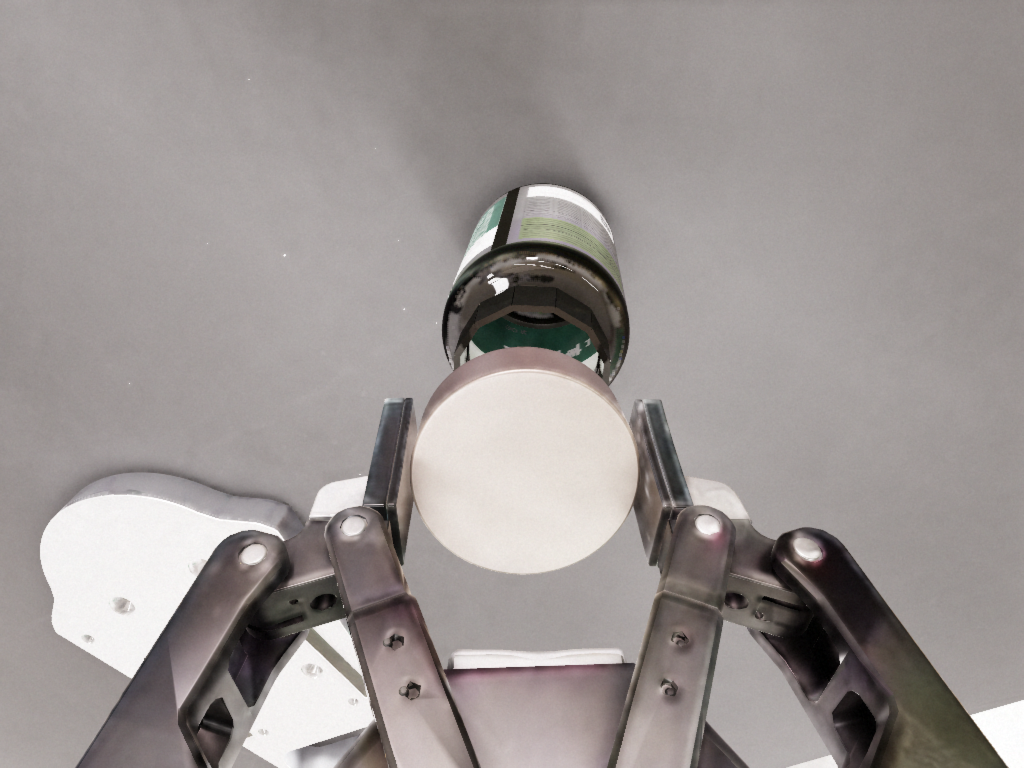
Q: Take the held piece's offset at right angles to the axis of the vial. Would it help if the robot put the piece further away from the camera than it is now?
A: No
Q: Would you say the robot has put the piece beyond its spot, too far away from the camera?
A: Yes
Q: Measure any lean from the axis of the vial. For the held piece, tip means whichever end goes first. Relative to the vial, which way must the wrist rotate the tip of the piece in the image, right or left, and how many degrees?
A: Right, 4 degrees
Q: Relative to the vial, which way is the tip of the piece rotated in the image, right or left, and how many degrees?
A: Left, 4 degrees
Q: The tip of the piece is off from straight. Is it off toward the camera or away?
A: away
